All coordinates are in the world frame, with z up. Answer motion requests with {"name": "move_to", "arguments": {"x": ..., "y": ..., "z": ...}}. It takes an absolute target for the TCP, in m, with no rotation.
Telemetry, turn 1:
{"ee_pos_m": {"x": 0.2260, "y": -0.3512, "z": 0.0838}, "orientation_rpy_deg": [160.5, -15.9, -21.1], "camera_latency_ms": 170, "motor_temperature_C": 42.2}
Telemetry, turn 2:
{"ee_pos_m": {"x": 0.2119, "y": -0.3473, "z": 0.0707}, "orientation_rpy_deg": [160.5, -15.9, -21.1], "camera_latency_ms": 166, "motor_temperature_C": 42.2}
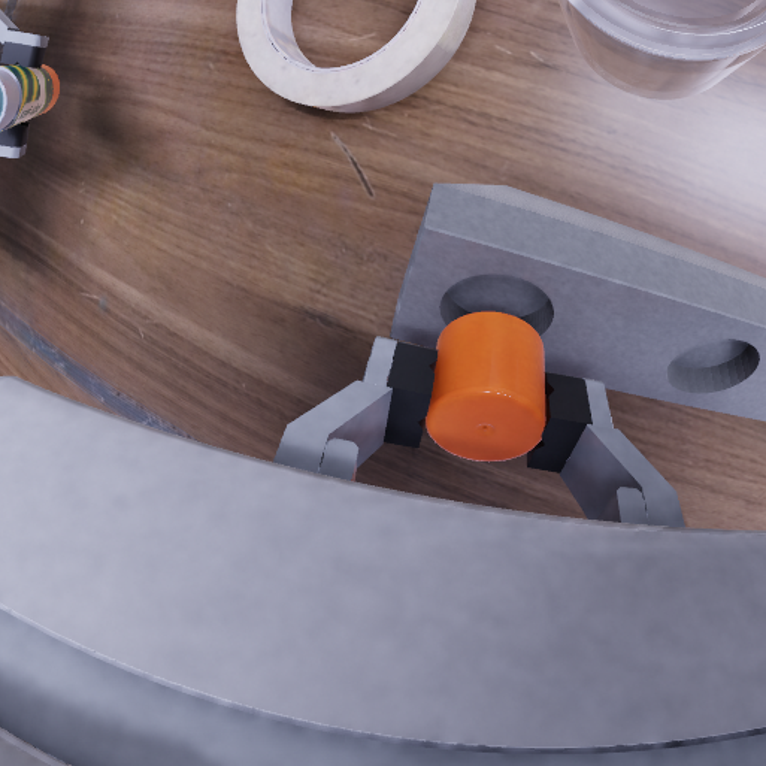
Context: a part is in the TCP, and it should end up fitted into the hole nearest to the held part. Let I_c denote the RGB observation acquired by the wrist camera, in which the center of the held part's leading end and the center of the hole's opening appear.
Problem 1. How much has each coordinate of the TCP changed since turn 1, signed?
{"x": -0.0141, "y": 0.0039, "z": -0.0131}
